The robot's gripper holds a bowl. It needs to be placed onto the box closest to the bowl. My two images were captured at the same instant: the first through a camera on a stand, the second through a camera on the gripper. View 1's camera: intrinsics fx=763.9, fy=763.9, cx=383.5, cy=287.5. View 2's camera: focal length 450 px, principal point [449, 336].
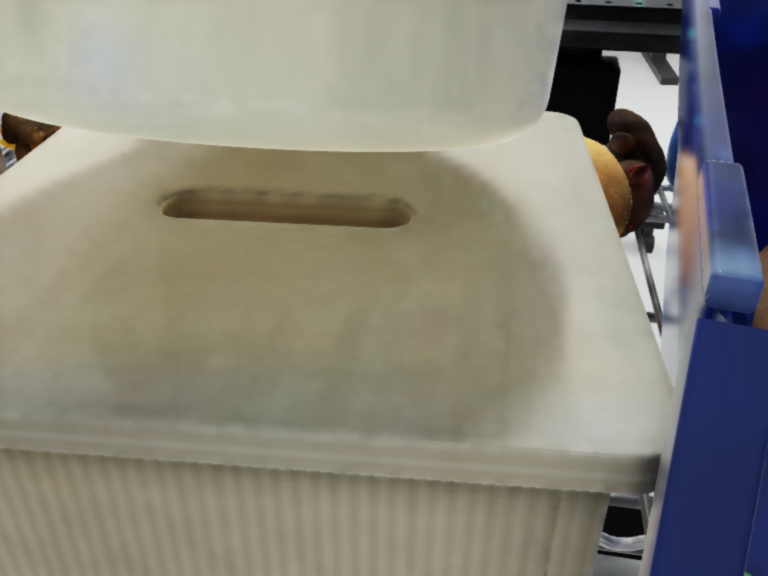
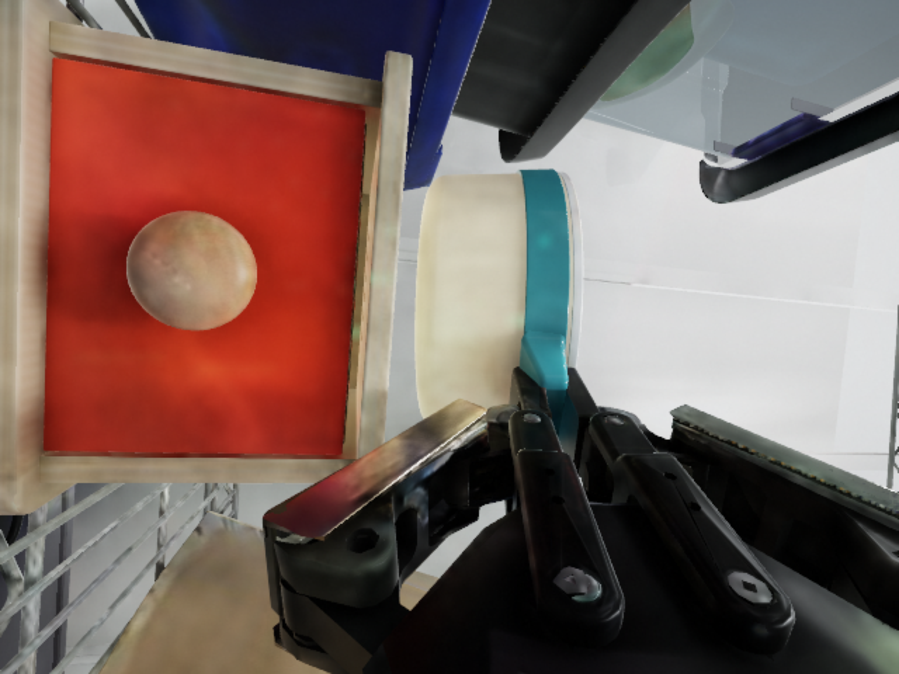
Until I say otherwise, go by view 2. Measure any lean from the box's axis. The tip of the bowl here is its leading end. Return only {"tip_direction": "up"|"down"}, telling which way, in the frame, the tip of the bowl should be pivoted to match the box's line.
{"tip_direction": "up"}
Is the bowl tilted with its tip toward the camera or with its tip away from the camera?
It's tilted 13.9° with its tip away from the camera.
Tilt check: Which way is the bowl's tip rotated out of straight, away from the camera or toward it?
The tip is rotated 13.9° away from the camera.
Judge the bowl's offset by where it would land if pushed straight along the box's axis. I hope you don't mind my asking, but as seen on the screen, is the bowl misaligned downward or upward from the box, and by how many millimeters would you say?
Downward, 3.3 mm
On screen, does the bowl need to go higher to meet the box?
Yes
